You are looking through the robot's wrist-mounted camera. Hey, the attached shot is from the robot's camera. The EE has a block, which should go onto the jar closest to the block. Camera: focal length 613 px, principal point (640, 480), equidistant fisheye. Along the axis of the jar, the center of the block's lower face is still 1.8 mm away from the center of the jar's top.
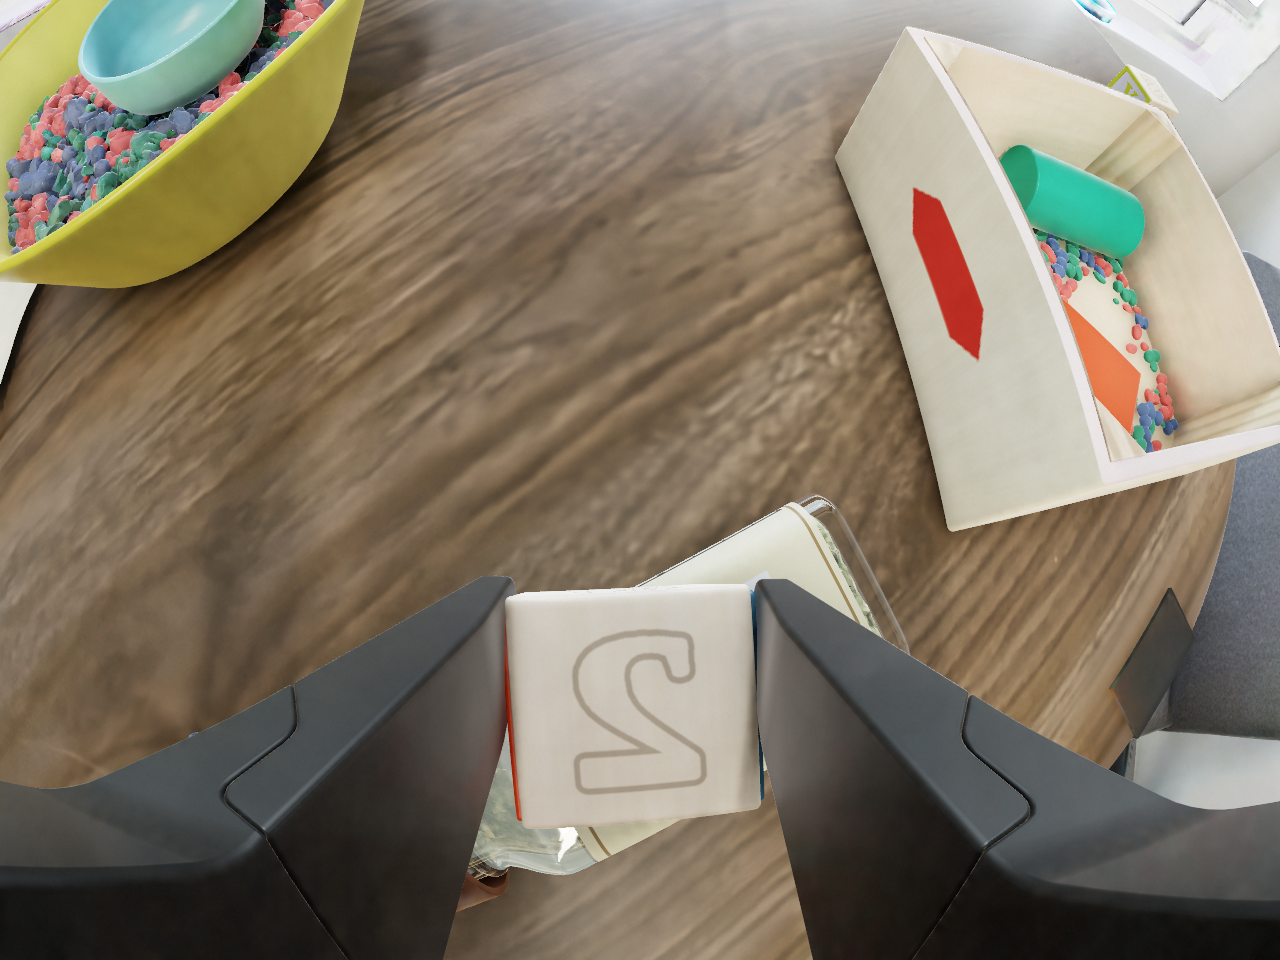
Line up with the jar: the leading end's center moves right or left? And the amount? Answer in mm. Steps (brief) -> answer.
Leading end at (616, 676), jar at (664, 705)
Gap along the axis ≈ 1.8 mm
Pushed straight on, it lands at (615, 675)
Its miss has a component of 48.5 px left
Scale that way ≈ 5.87 px/mm
Offset = 48.5 / 5.87 = 8.3 mm
Answer: right, 8.3 mm
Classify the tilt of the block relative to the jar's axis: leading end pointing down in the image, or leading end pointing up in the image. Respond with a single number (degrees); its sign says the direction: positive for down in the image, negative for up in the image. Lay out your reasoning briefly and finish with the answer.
Leading end at (616, 676)
20 mm back along its center line: (626, 696)
If it were straight, that would be at (626, 690)
The difference has a component of 6.7 px down in the image
At about 7.25 px/mm, that's 6.7 / 7.25 = 0.9 mm
Its rear end leans asin(0.9 / 20) = 3° that way, so its leading end points up in the image
Answer: -3
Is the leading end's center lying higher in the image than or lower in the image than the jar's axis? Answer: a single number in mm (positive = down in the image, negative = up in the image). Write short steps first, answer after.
Leading end at (616, 676), jar at (664, 705)
Gap along the axis ≈ 1.8 mm
Pushed straight on, it lands at (615, 675)
Its miss has a component of 31.5 px up in the image
Scale that way ≈ 5.74 px/mm
Offset = 31.5 / 5.74 = 5.5 mm
Answer: -5.5
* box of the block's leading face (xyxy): [517, 583, 712, 764]
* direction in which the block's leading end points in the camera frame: [-0.10, 0.17, 0.98]
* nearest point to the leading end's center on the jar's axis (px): (665, 707)
